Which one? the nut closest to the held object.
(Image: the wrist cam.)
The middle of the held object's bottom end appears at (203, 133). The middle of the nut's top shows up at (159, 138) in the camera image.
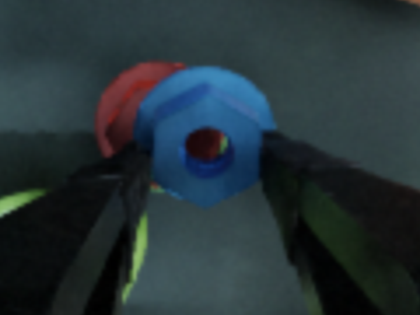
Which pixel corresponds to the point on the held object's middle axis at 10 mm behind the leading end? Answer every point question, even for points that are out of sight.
(206, 148)
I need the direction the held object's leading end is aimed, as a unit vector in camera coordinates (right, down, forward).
[-0.01, -0.22, 0.98]
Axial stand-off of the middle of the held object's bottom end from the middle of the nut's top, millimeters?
Hard to tell from this far: about 0 to 15 mm. A closer look would settle it.
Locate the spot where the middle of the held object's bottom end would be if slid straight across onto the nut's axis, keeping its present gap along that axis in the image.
(159, 139)
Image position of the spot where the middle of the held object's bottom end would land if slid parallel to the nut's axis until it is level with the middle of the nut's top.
(203, 132)
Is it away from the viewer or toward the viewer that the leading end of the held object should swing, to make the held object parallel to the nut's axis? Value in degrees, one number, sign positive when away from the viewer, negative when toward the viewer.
3
